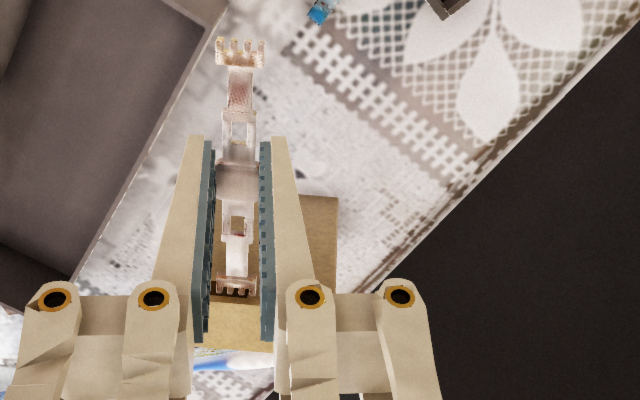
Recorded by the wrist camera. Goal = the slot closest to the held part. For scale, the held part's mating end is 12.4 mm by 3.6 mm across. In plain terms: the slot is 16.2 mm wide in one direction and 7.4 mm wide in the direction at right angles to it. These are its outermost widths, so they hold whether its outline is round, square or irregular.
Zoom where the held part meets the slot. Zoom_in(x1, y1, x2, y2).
zoom_in(150, 180, 310, 340)
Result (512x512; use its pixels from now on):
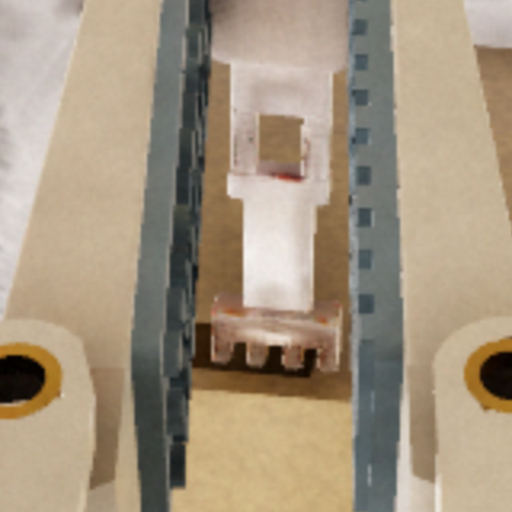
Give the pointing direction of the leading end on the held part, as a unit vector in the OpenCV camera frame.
[-0.08, 0.86, 0.51]
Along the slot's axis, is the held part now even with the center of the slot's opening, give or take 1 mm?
yes
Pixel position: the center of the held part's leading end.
(276, 358)
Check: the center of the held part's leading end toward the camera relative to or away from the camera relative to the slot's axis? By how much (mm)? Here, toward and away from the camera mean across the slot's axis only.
toward, 2.4 mm
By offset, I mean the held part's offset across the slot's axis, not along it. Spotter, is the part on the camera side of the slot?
Yes
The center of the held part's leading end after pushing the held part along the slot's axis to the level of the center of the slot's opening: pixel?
(276, 362)
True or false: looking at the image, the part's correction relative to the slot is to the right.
False
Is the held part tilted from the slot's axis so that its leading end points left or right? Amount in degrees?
left, 0.4°
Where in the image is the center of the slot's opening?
(235, 348)
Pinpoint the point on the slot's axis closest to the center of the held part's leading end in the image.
(235, 343)
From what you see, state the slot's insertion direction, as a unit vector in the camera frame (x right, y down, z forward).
[-0.07, 0.86, 0.51]
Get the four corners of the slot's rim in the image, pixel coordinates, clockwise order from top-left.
(163, 319), (320, 332), (310, 378), (148, 364)
